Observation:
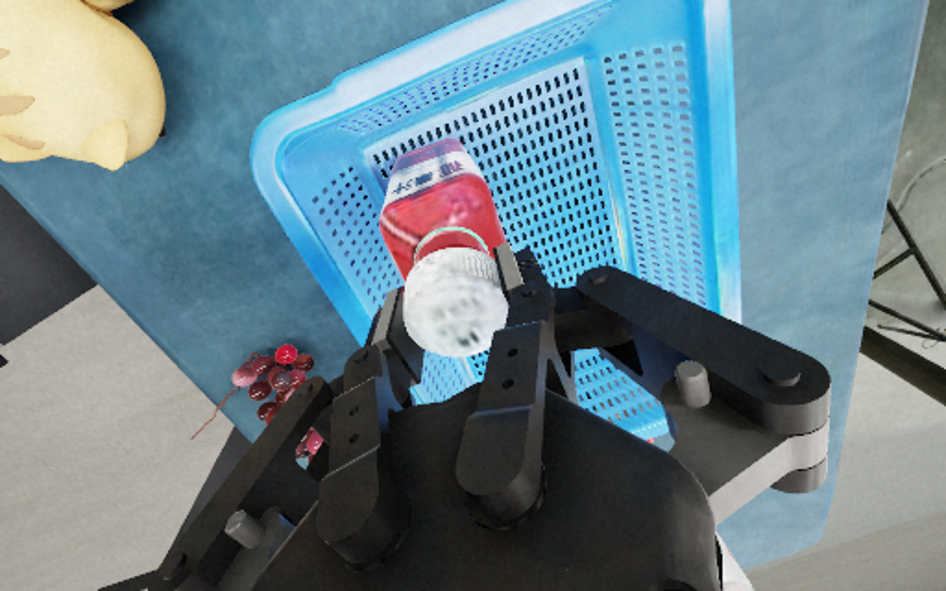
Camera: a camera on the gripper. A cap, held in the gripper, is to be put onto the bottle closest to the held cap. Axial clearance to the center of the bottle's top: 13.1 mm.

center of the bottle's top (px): (455, 281)
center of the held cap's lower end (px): (456, 292)
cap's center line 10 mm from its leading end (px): (458, 308)
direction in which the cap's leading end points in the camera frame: [-0.09, -0.61, 0.79]
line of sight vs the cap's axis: 37 degrees
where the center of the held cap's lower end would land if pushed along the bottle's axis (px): (454, 277)
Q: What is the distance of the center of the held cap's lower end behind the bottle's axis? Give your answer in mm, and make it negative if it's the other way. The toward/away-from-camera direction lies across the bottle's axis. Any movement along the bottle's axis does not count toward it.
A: -2.1
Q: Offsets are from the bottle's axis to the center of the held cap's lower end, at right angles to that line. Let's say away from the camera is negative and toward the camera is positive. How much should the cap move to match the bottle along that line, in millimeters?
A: -2.1 mm
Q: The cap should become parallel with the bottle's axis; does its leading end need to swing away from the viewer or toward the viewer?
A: away
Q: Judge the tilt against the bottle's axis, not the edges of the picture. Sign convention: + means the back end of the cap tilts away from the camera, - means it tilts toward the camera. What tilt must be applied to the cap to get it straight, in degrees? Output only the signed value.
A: -9
